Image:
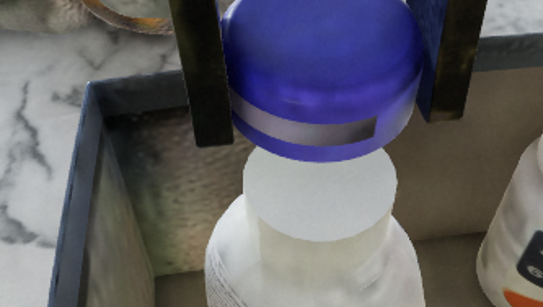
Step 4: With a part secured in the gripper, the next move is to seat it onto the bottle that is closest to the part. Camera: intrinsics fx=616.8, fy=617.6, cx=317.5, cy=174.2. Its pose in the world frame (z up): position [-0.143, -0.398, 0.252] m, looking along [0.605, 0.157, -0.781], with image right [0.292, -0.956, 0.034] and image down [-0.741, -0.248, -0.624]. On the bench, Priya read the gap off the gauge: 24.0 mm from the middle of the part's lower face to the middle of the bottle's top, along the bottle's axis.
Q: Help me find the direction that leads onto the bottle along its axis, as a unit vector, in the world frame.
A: [0.00, 0.00, -1.00]
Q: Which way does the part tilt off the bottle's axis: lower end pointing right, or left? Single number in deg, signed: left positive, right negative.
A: +0.3
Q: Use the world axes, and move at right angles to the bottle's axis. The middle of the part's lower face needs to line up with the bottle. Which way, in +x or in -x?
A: -x
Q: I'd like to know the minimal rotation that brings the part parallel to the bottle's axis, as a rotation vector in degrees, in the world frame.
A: [0, 1, 0]
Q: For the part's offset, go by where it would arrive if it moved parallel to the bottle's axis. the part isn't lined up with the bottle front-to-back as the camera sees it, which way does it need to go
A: forward, toward the camera
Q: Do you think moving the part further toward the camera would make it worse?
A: No
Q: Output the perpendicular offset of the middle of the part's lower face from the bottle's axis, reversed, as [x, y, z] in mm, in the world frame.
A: [-3.1, -2.0, 0.0]
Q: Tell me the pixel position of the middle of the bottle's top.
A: (320, 176)
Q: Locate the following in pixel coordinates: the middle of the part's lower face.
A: (319, 91)
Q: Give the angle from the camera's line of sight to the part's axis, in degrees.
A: 45.6
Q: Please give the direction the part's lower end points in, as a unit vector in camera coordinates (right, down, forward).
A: [-0.04, 0.61, 0.79]
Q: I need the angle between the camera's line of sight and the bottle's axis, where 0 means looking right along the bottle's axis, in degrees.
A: 38.5
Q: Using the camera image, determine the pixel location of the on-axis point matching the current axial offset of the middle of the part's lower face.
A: (324, 104)
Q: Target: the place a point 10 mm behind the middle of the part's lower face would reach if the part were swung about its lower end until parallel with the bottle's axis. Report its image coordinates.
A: (321, 54)
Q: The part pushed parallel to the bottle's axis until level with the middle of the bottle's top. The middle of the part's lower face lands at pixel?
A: (316, 164)
